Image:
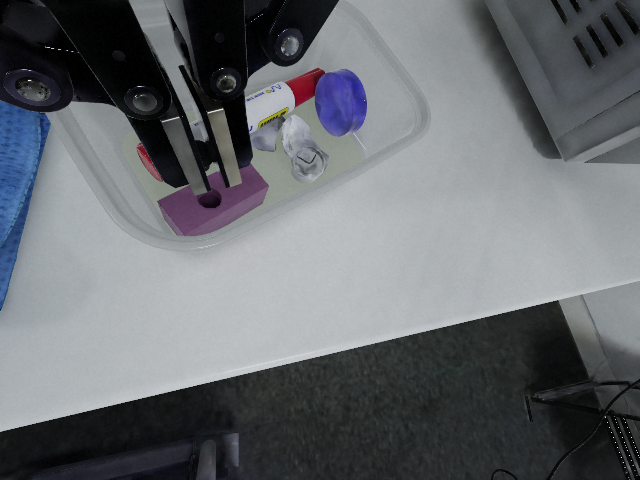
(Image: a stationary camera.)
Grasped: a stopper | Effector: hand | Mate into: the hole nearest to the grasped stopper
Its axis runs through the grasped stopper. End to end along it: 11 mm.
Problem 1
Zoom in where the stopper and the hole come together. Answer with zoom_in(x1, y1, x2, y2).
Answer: zoom_in(150, 140, 250, 240)
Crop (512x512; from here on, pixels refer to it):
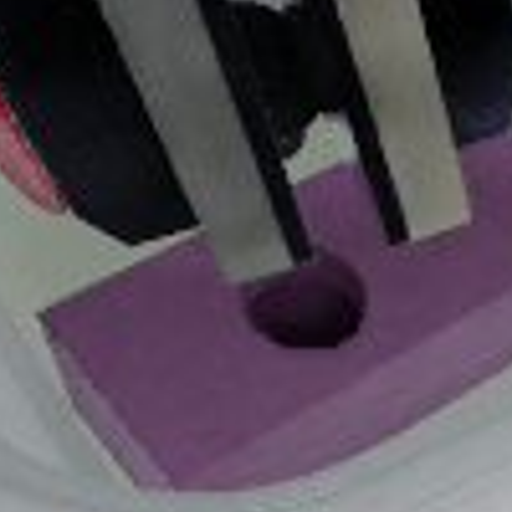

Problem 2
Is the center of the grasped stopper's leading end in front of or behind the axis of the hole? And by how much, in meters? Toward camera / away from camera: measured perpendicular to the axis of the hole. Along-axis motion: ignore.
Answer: behind, 0.005 m

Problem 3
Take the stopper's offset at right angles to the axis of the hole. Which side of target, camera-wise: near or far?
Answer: Far.

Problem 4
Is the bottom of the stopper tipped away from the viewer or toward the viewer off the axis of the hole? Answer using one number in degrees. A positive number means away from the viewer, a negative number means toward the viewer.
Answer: 2.9

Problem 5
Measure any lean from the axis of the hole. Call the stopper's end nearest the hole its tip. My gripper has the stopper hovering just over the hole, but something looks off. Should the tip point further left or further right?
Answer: Further left.

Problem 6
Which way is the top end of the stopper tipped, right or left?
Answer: It's tipped left.
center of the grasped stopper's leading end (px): [267, 135]
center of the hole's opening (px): [303, 297]
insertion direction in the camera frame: [-0.34, 0.32, 0.88]
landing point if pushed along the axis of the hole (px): [273, 251]
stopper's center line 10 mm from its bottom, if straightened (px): [263, 62]
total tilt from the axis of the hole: 5.9 deg
